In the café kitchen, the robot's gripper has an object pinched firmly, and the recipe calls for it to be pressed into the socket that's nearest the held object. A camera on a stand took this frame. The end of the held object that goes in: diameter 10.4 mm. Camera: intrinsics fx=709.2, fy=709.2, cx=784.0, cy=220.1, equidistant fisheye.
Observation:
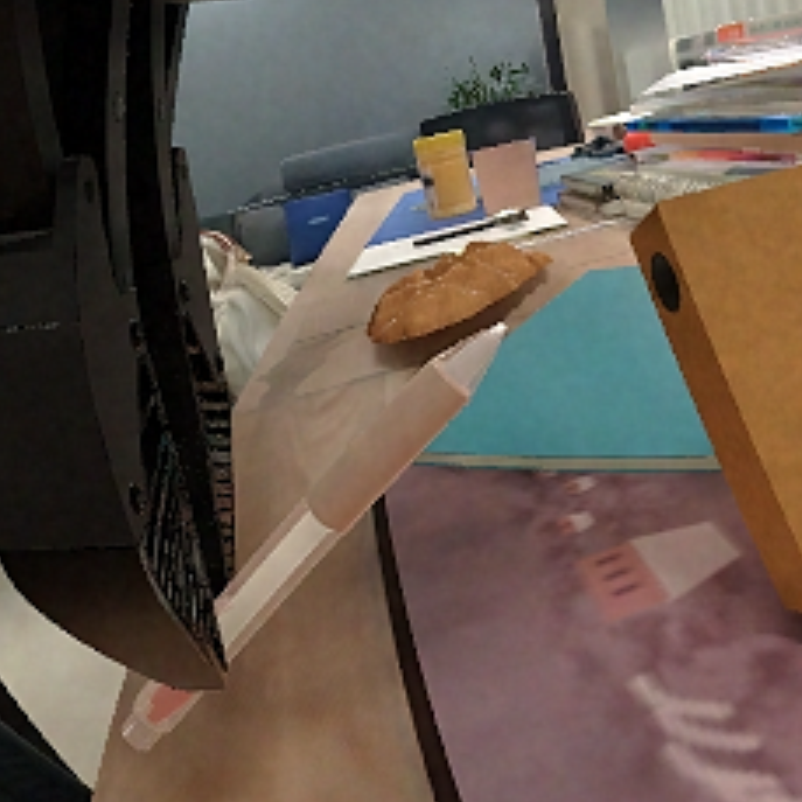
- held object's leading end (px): (503, 325)
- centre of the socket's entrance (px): (665, 283)
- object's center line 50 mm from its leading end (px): (328, 510)
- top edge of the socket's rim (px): (656, 256)
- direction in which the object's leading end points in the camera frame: [0.66, -0.68, 0.33]
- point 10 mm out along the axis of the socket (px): (621, 297)

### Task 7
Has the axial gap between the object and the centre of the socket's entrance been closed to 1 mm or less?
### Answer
no
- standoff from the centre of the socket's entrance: 3.5 cm
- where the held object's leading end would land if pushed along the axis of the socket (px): (672, 272)
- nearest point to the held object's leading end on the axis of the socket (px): (502, 335)

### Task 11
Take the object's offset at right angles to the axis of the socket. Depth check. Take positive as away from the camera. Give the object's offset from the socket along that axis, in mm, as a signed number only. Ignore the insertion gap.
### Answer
-5

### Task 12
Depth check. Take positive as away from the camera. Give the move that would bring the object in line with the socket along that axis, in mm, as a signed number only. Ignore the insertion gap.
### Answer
+5

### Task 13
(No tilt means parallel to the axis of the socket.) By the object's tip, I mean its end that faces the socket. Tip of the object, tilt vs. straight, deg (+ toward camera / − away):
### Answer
13°

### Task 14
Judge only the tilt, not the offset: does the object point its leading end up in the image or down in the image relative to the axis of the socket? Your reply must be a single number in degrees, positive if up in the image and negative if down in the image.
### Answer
27

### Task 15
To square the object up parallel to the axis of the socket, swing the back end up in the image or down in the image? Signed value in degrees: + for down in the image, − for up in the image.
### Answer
-27
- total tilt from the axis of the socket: 30°
